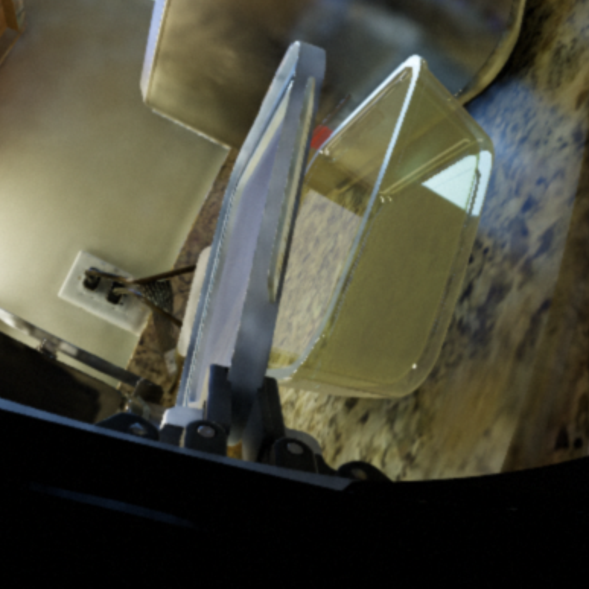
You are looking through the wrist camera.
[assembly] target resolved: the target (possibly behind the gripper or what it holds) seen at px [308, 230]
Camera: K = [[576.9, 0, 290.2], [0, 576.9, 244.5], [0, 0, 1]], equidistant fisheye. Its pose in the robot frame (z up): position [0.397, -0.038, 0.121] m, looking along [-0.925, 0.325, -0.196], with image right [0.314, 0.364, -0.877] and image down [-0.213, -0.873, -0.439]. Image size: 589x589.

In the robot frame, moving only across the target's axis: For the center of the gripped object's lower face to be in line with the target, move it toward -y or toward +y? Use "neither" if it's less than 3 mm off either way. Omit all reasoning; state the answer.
+y
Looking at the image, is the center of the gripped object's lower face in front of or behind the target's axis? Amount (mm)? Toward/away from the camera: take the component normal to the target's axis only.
Unclear from this view: probably between 15.0 mm in front and 0.0 mm. I'd look again from closer, or from another side.
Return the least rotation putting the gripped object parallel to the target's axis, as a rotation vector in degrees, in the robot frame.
[-11, 3, 0]
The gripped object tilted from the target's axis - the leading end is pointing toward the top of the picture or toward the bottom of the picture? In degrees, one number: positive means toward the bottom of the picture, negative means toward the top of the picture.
-11
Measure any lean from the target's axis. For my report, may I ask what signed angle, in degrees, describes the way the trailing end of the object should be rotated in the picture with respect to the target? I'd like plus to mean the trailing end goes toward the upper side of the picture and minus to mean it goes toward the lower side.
+11°
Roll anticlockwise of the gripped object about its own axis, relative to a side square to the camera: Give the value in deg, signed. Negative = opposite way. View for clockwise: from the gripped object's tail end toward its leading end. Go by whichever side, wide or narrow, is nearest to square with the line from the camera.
+17
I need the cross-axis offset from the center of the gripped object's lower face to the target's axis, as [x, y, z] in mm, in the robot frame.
[-0.1, 31.3, 0.0]
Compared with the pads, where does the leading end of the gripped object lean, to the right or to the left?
Right
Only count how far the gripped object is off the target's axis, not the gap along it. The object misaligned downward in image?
Yes
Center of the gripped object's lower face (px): [246, 265]
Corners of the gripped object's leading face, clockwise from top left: [335, 21], [251, 451], [188, 434], [245, 179]
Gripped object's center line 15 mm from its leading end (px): [217, 257]
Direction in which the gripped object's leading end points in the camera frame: [0.94, 0.26, 0.21]
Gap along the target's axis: 22.1 mm
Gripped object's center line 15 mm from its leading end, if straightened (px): [219, 251]
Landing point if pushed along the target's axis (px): [286, 284]
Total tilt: 11°
